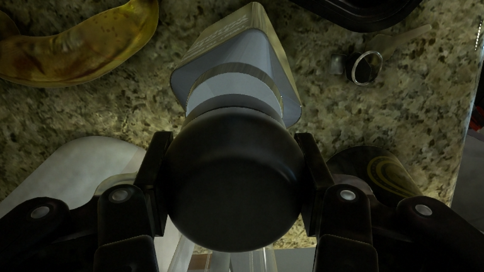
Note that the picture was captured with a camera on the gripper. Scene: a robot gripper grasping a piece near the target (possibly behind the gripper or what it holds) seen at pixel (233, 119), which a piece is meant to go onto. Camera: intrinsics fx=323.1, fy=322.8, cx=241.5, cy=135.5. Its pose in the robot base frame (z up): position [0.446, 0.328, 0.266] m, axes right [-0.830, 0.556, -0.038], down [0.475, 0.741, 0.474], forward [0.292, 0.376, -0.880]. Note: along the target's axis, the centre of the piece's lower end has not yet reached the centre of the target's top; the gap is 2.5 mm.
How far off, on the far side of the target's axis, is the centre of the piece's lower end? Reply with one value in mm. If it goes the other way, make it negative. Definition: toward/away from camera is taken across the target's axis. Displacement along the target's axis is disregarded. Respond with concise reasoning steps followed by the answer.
Leading end at (233, 143), target at (233, 119)
Gap along the axis ≈ 2.5 mm
Pushed straight on, it lands at (234, 140)
Its miss has a component of 20.8 px to the far side
Scale that way ≈ 2.03 px/mm
Offset = 20.8 / 2.03 = 10.2 mm
=> 10.2

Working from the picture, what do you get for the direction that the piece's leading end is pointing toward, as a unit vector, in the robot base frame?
[0.06, -0.05, -1.00]

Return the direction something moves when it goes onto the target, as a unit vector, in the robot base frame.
[0.00, 0.00, -1.00]

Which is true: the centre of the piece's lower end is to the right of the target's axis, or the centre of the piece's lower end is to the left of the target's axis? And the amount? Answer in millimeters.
1.4 mm right

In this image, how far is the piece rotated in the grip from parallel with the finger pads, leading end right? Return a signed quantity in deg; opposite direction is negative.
0

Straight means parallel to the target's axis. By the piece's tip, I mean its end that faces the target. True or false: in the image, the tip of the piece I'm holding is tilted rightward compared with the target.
False

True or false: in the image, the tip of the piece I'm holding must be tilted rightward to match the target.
True

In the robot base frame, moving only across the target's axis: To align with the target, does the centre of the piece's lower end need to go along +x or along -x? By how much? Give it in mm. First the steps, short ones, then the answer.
Move right ≈ -1.4 mm, along [-0.75, 0.66, 0.00]
Move to the far side ≈ -10.2 mm, along [0.66, 0.75, 0.00]
x: -1.4 × -0.75 + -10.2 × 0.66 = -5.7 mm
=> 5.7 mm -x
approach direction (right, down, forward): [0.04, -0.47, 0.88]
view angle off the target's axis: 26°
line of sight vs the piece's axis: 30°
